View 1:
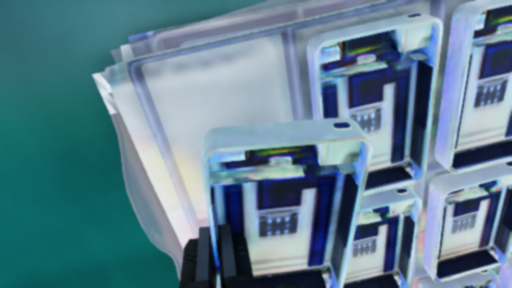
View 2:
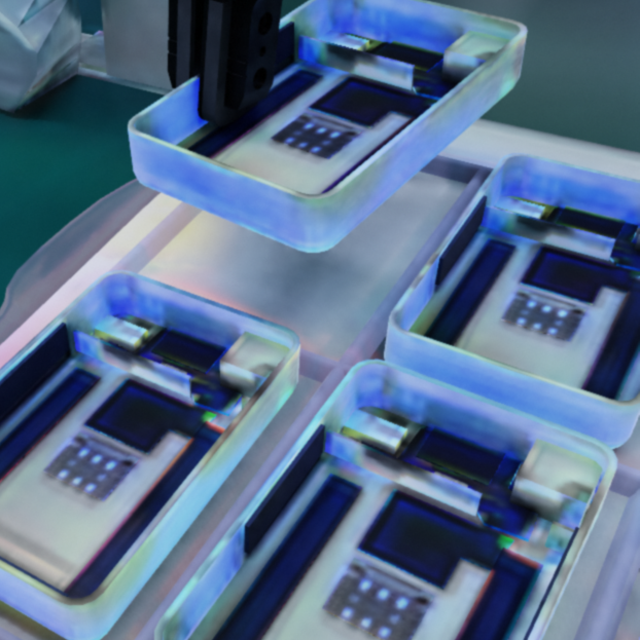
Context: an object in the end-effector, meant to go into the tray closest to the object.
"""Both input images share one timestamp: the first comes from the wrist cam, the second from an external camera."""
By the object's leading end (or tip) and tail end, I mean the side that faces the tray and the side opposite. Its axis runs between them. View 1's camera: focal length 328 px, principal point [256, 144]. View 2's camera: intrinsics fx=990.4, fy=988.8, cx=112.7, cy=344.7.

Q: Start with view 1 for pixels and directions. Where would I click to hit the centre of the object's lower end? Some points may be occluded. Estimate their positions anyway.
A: [278, 210]

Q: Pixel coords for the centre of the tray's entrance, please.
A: [235, 143]

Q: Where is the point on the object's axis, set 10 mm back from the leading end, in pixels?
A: [281, 225]

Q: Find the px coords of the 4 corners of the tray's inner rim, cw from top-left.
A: [132, 64], [287, 29], [308, 200], [196, 227]

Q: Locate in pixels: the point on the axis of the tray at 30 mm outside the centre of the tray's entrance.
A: [240, 171]

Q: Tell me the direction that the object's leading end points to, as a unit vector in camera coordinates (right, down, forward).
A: [-0.13, -0.54, 0.83]

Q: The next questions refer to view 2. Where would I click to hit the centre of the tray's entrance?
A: [304, 221]

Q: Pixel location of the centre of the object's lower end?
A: [329, 131]

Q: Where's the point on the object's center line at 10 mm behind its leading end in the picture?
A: [330, 101]

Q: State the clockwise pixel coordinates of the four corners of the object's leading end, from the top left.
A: [128, 182], [337, 34], [522, 83], [319, 263]

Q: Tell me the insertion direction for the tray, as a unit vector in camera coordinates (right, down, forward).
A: [0.08, 0.75, 0.66]

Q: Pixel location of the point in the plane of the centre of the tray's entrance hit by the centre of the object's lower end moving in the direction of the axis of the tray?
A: [320, 259]

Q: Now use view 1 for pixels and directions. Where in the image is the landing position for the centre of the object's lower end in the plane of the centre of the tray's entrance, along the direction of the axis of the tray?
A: [262, 160]

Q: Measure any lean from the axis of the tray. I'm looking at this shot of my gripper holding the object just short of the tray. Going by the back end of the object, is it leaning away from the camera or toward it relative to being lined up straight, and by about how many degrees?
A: Away from the camera, 2°

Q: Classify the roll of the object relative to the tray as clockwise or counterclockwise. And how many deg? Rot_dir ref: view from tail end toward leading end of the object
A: Clockwise, 9 degrees

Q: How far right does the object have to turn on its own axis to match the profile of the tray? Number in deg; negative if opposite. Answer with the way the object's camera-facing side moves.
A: -9

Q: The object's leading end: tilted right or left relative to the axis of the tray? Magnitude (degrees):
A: Right, 1 degree

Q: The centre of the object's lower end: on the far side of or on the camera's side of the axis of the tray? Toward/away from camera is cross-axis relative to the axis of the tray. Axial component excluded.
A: Far side

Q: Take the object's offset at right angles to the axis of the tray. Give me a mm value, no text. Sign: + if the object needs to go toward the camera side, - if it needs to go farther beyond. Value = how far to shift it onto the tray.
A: 17.1

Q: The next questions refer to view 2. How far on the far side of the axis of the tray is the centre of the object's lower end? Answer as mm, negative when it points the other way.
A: -21.3

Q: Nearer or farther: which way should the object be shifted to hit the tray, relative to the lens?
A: Farther
